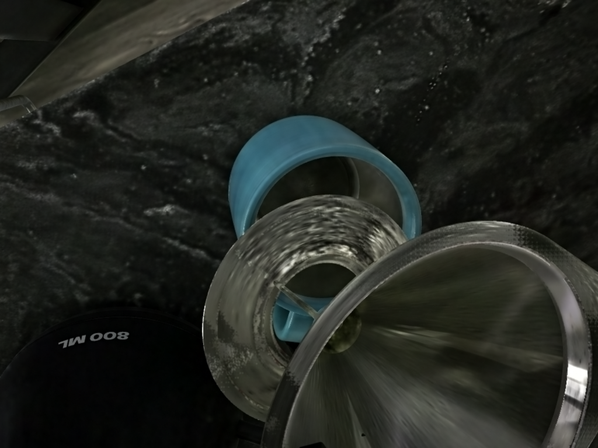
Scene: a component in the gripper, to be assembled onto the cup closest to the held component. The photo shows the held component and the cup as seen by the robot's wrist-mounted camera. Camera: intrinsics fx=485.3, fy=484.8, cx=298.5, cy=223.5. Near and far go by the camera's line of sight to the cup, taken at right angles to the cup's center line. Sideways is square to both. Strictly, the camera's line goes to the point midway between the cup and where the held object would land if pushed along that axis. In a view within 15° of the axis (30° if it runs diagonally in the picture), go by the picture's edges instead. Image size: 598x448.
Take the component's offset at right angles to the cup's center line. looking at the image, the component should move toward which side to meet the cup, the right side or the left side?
the right side
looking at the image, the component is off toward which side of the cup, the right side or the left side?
the left side
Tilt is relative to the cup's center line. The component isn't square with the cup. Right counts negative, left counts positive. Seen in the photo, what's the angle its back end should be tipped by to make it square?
16°
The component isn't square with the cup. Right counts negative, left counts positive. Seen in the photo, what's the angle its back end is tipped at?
-16°
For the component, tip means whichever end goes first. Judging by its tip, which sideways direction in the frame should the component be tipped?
Right
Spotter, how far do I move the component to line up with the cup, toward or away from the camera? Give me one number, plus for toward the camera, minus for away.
+18 mm
